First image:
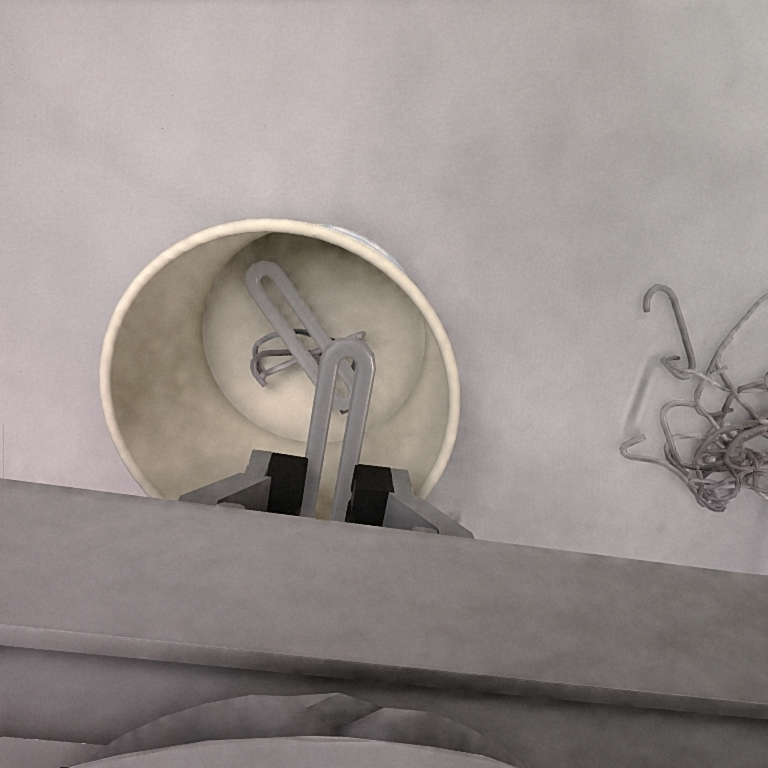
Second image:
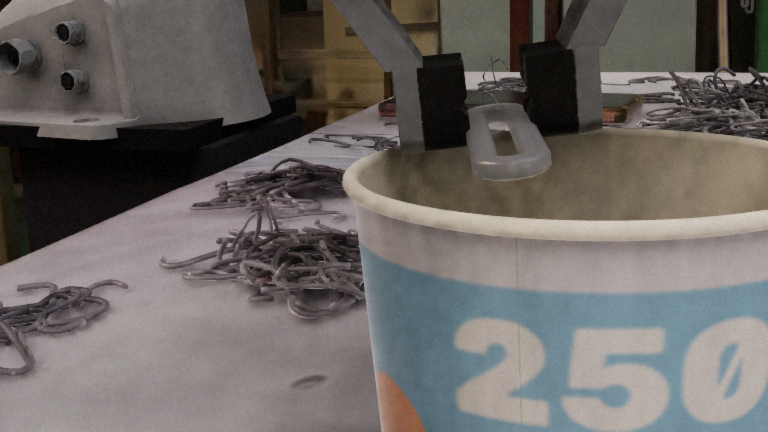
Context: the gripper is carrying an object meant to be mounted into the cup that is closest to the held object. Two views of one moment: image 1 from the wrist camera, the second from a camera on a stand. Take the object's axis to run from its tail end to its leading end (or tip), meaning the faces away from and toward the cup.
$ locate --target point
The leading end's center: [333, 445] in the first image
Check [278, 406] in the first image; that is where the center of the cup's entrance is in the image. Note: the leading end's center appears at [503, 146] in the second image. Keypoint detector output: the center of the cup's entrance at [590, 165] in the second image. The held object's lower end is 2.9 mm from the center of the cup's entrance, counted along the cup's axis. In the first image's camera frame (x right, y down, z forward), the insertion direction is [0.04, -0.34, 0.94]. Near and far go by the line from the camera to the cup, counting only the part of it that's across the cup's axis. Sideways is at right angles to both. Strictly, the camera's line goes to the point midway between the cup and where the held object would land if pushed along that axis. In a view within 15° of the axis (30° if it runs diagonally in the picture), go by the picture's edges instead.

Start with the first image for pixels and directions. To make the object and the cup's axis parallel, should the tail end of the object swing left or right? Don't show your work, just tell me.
Left
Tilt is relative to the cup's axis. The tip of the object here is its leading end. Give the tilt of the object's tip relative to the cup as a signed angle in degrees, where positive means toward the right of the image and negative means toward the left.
-4.8°
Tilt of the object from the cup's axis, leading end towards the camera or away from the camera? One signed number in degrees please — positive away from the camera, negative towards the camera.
+2.9
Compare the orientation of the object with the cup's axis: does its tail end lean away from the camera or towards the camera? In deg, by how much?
2.9° towards
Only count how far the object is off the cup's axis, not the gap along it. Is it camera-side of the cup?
No.
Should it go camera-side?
Yes.
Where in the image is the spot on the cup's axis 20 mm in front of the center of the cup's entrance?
[261, 438]
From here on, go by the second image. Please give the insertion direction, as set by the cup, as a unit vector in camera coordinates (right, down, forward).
[0.03, 0.97, 0.23]
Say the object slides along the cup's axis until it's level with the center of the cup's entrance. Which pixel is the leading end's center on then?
[503, 161]
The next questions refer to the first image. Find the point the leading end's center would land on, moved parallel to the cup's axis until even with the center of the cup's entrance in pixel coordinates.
[335, 440]
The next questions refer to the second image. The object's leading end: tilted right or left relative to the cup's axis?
Right
